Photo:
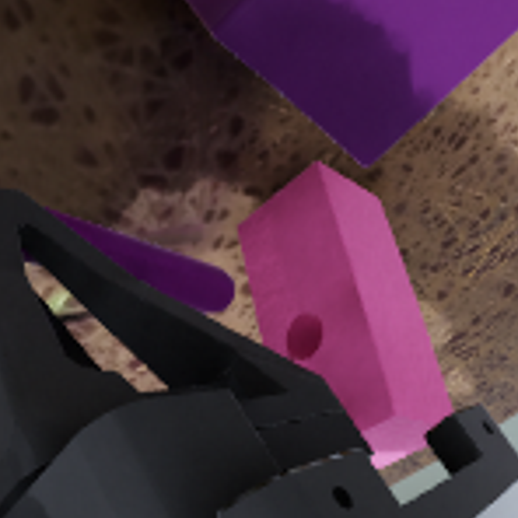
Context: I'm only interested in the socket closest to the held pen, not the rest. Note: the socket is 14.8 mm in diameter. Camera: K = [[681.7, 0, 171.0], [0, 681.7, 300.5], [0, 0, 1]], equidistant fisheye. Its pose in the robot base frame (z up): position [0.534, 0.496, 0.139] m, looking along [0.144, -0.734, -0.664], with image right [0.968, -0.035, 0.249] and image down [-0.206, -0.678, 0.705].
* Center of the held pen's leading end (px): (221, 293)
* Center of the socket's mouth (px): (304, 336)
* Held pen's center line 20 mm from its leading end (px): (165, 275)
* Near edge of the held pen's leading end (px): (235, 297)
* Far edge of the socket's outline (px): (287, 330)
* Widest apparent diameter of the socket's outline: 49 px
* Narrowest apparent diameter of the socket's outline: 35 px
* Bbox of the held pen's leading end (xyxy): [206, 272, 236, 314]
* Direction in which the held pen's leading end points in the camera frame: [0.76, 0.22, 0.61]
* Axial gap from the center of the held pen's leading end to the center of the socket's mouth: 31.0 mm
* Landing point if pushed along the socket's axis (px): (296, 320)

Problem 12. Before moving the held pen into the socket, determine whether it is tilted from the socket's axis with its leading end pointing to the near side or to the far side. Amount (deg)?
Far side, 3 deg

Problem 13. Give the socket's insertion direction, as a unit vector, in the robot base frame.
[0.78, -0.62, 0.00]

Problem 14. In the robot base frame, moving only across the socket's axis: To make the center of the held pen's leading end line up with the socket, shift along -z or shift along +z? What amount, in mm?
+z, 6.6 mm

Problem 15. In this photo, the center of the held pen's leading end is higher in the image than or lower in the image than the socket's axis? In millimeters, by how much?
Higher, 3.7 mm

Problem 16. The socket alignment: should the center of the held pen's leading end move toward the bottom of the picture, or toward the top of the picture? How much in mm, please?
Down, 3.7 mm

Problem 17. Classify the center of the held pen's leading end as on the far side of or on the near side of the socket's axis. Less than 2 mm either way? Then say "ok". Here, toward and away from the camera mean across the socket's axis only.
Far side

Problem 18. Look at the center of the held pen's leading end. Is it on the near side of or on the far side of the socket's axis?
Far side

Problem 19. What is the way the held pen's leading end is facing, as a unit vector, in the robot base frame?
[0.78, -0.62, -0.06]
